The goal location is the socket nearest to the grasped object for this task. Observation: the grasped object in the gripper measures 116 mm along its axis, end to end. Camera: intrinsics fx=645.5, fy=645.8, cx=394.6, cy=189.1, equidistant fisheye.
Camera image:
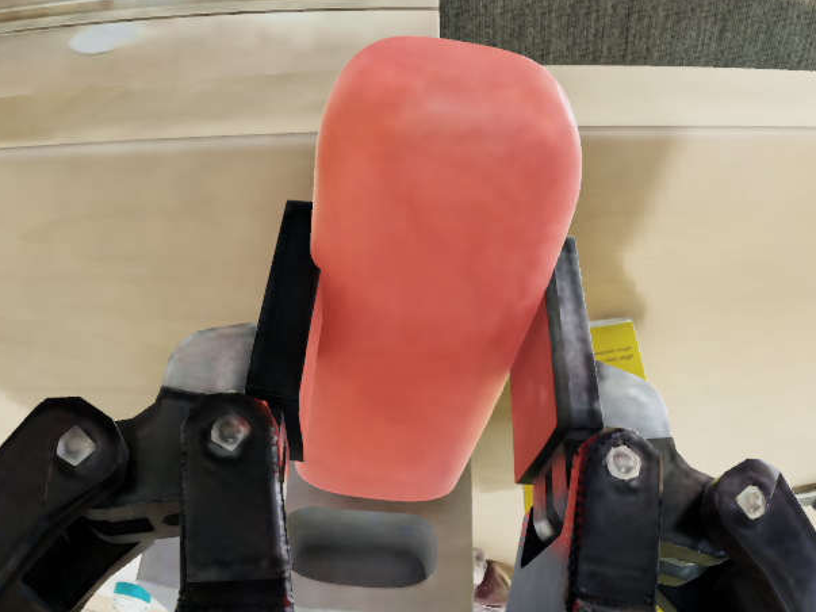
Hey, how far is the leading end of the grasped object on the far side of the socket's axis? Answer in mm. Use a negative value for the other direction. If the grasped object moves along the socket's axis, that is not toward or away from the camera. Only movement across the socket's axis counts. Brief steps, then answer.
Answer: Leading end at [376, 461], socket at [358, 547]
Gap along the axis ≈ 18.8 mm
Pushed straight in, it lands at [375, 489]
Its miss has a component of 58.5 px farther from the camera
Scale that way ≈ 3.28 px/mm
Offset = 58.5 / 3.28 = 17.8 mm
Answer: 17.8
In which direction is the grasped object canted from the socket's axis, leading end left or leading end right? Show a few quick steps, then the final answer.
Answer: Leading end at [376, 461]
50 mm back along its center line: [402, 360]
If it were straight, that would be at [383, 348]
The difference has a component of 19.5 px right
At about 5.15 px/mm, that's 19.5 / 5.15 = 3.8 mm
Its rear end leans asin(3.8 / 50) = 4° that way, so its leading end points left
Answer: Left
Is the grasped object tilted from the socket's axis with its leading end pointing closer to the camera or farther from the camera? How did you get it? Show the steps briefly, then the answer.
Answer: If it were straight, the grasped object would be seen about 26° from end-on
It's seen about 24° from end-on
Its rear end leans 26 - 24 = 2° closer to the camera, so its leading end points farther from the camera
Answer: Farther
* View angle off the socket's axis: 19°
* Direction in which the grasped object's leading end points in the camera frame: [-0.12, 0.73, 0.67]
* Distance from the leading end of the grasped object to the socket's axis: 18.4 mm
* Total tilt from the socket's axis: 5°
